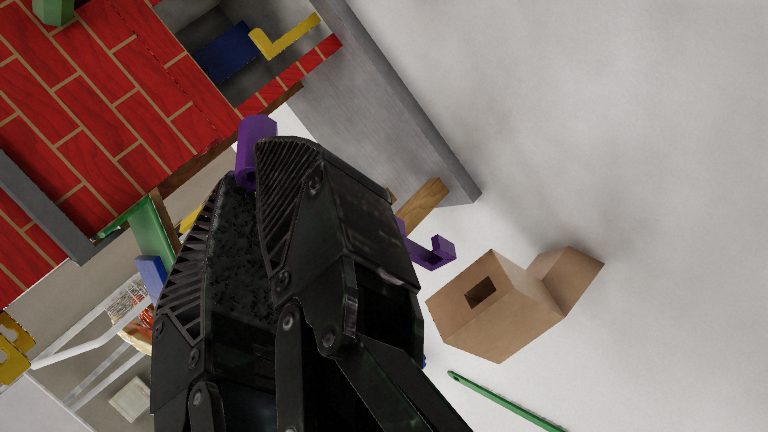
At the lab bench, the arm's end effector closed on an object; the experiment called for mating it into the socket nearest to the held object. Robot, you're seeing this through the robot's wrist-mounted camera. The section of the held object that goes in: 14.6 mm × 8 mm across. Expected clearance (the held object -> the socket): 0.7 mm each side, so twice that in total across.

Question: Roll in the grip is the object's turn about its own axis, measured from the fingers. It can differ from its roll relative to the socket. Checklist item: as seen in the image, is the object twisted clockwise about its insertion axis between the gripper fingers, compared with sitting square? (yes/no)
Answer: Yes

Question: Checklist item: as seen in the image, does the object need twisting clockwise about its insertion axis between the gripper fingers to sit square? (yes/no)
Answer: No

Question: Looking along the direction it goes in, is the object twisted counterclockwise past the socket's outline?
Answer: No.

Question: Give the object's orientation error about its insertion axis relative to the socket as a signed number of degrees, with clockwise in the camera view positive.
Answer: 15°

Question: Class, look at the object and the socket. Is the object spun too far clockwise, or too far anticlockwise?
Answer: clockwise

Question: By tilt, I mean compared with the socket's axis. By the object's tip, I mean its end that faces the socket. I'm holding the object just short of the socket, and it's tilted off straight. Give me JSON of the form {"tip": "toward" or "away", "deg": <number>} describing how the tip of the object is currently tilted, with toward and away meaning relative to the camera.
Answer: {"tip": "toward", "deg": 4}

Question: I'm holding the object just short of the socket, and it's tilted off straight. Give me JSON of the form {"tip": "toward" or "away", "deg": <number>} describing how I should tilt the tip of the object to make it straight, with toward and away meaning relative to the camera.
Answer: {"tip": "away", "deg": 4}

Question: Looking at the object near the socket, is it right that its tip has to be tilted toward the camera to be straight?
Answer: No

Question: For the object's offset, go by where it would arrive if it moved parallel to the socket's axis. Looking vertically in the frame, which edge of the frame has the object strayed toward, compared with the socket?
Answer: The top edge
